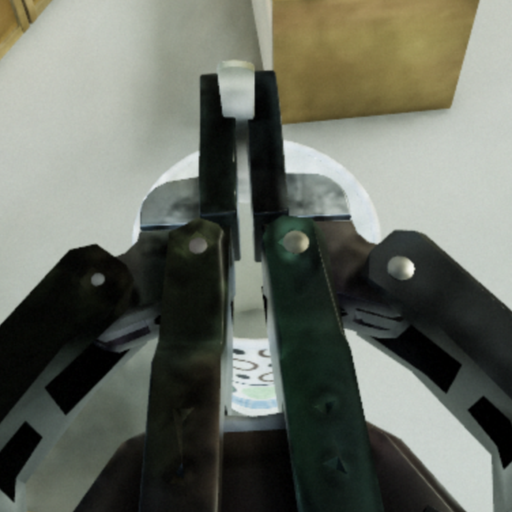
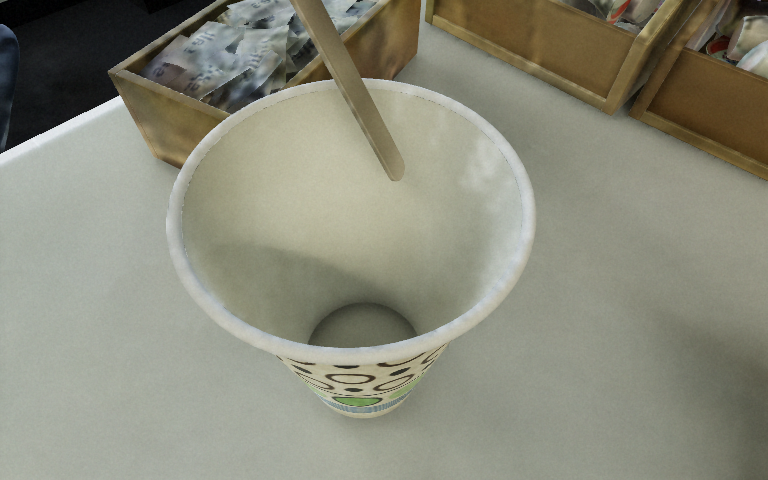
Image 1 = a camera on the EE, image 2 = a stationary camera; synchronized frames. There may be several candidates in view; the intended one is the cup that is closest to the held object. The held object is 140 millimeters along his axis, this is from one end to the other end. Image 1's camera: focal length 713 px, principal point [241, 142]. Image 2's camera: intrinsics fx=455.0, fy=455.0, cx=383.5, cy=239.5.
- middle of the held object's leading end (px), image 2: [400, 177]
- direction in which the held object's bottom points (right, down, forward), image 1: [0.01, 0.24, 0.97]
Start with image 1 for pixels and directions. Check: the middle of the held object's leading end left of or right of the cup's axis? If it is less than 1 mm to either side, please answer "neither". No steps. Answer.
left
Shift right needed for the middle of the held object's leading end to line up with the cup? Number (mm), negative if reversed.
4
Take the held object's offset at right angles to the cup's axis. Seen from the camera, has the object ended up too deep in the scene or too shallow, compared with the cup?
Too deep
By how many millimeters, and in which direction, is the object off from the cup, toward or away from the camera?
10 mm away from the camera
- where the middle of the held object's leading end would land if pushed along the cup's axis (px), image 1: [243, 205]
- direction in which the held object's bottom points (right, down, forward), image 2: [0.41, 0.64, 0.65]
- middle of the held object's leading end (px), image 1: [243, 201]
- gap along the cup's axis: 3 mm
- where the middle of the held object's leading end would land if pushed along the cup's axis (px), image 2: [400, 185]
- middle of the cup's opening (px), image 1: [255, 229]
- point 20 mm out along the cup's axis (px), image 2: [349, 119]
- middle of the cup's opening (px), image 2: [353, 185]
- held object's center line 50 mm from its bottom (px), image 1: [241, 172]
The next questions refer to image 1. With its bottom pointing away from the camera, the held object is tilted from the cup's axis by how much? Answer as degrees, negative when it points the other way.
27
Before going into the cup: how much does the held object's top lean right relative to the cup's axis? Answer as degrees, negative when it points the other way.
0
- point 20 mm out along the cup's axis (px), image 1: [254, 195]
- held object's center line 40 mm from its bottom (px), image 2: [313, 14]
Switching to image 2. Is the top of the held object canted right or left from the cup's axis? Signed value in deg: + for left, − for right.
25
